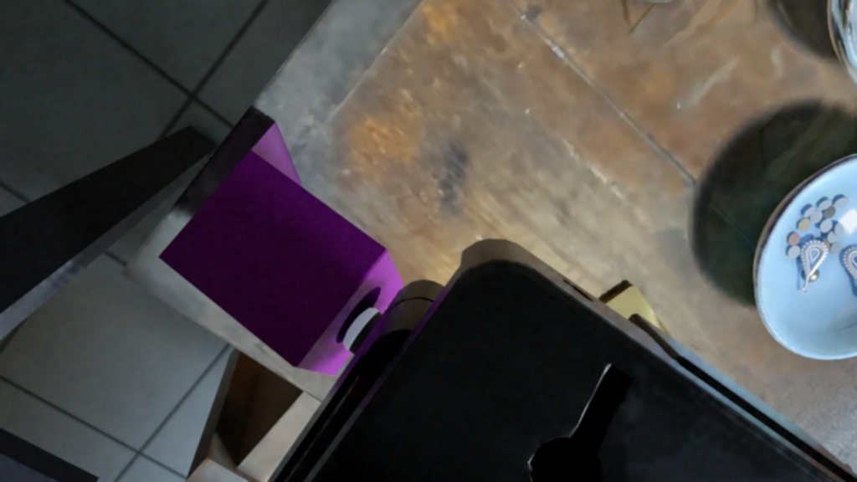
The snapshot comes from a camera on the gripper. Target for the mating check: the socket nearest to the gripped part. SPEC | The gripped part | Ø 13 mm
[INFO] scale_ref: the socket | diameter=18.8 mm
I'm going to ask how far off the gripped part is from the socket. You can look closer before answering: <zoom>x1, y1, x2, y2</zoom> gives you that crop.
<zoom>300, 240, 430, 370</zoom>
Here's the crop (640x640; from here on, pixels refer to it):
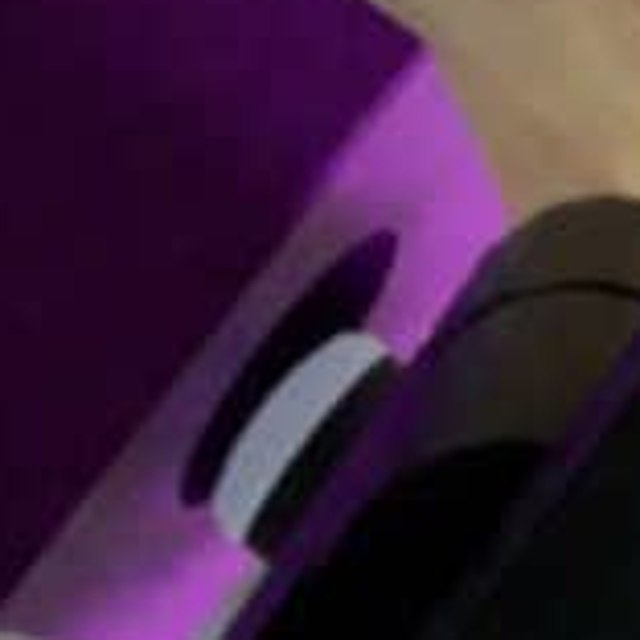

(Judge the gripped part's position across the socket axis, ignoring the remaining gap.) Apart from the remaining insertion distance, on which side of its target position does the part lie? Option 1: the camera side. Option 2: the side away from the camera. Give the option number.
1

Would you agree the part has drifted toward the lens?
Yes

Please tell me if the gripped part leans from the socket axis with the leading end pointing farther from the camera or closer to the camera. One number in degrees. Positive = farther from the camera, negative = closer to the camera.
-4

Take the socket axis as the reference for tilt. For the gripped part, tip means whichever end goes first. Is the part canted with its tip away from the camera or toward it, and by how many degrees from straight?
Tip toward the camera, 4°
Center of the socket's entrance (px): (290, 368)
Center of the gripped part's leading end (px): (266, 409)
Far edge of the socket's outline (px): (318, 391)
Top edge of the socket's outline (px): (396, 231)
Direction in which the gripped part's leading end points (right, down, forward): [-0.80, -0.59, 0.13]
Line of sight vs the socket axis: 77°
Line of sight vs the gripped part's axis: 81°
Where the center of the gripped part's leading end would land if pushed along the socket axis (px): (247, 394)
